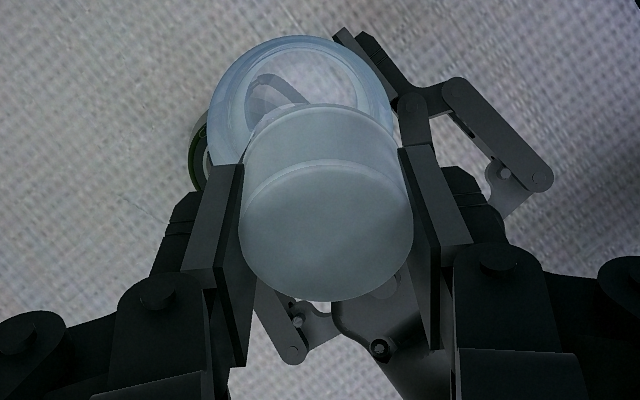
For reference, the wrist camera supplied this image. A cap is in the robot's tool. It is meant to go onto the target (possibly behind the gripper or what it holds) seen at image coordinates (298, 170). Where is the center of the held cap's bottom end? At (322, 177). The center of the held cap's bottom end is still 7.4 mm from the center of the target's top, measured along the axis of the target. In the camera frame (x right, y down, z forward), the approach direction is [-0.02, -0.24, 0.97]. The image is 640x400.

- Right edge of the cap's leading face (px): (403, 176)
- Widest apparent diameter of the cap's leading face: 162 px
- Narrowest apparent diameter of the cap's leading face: 138 px
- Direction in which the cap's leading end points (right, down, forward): [-0.03, -0.56, 0.83]
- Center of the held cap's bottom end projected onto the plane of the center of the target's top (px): (321, 170)
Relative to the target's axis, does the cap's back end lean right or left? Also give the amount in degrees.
0 deg
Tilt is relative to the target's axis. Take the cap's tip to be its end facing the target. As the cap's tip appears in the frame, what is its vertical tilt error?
Tip tilted up
